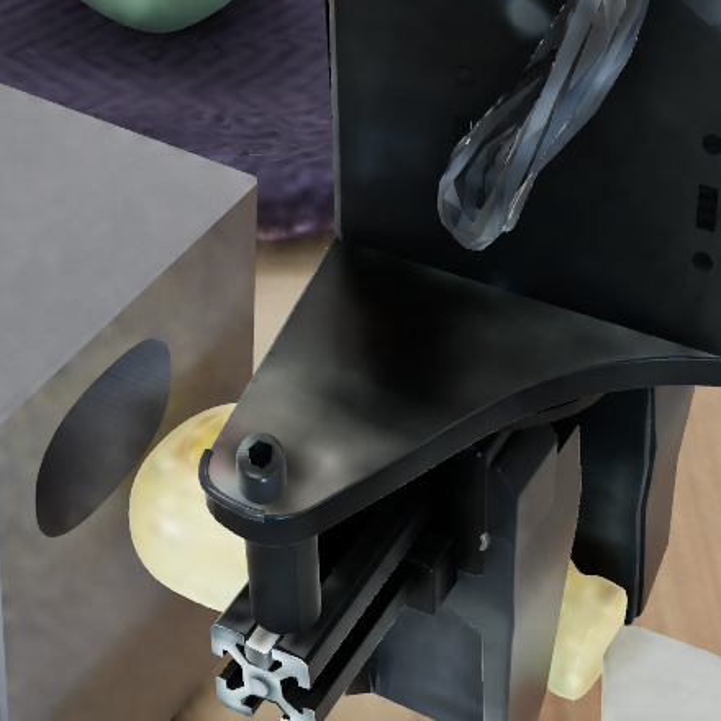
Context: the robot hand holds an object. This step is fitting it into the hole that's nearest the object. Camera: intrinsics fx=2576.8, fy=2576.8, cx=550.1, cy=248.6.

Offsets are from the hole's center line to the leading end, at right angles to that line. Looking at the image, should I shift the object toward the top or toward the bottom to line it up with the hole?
Shift it toward the top of the image.

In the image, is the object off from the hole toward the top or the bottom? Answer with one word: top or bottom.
bottom

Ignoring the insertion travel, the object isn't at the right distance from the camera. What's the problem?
It's too far from the camera.
